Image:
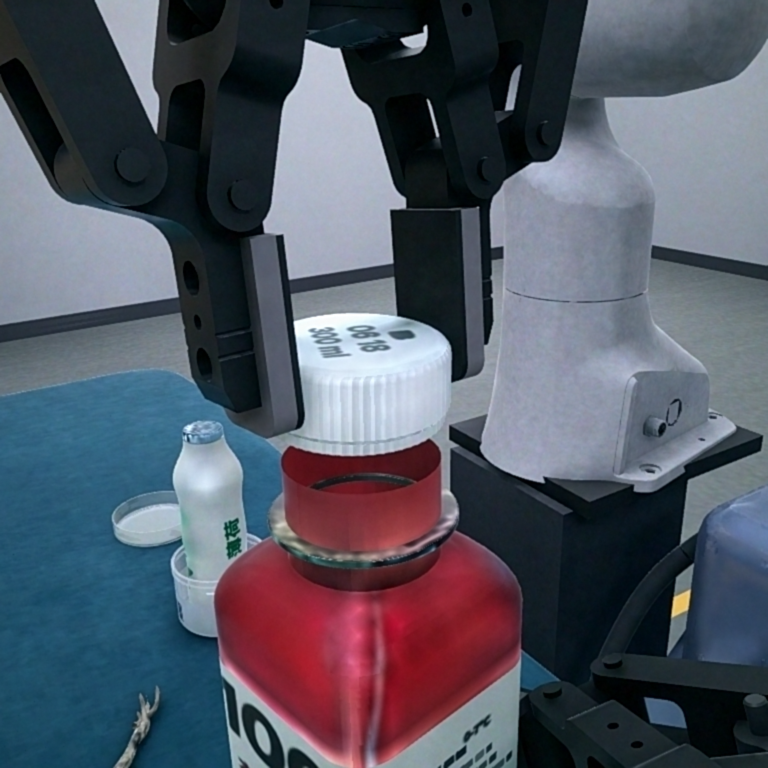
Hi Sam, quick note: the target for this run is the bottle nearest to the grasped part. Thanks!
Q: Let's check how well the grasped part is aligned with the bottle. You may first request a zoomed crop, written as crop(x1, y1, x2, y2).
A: crop(190, 280, 550, 640)
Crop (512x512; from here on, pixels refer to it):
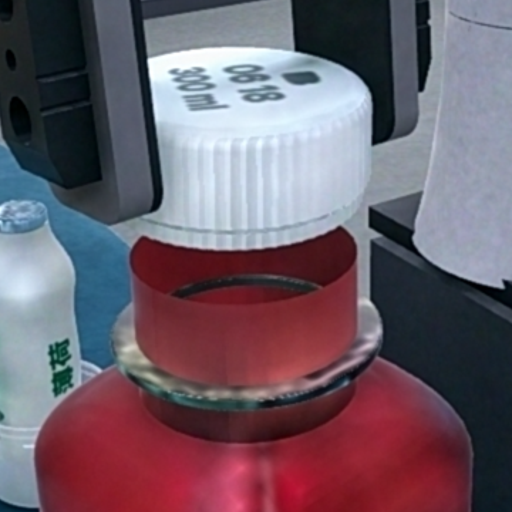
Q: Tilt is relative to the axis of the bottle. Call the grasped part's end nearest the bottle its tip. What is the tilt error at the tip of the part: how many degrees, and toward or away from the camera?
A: 2° away from the camera
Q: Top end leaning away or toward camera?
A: toward
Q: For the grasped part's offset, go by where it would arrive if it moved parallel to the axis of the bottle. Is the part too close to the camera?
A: No.
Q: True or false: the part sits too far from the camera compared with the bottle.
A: True
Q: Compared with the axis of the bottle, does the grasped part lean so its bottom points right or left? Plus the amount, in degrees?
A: left, 2°
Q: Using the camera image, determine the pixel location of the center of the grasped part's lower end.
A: [234, 193]
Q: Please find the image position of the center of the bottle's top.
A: [246, 324]
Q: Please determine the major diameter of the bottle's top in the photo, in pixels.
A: 272 px
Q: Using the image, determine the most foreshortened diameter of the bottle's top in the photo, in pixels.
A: 135 px
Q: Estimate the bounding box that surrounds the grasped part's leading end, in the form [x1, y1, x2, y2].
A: [106, 145, 363, 251]
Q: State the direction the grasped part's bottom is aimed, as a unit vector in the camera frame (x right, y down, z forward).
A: [0.00, 0.93, 0.38]
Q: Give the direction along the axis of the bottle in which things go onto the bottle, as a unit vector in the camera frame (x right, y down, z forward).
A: [0.03, 0.94, 0.35]
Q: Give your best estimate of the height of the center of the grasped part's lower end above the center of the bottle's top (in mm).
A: 21.8 mm
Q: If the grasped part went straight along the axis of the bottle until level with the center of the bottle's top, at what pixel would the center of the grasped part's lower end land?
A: [240, 319]
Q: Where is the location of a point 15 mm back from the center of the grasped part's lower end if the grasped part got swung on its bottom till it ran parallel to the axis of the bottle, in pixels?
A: [231, 99]
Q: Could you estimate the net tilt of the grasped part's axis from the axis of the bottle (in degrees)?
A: 2°
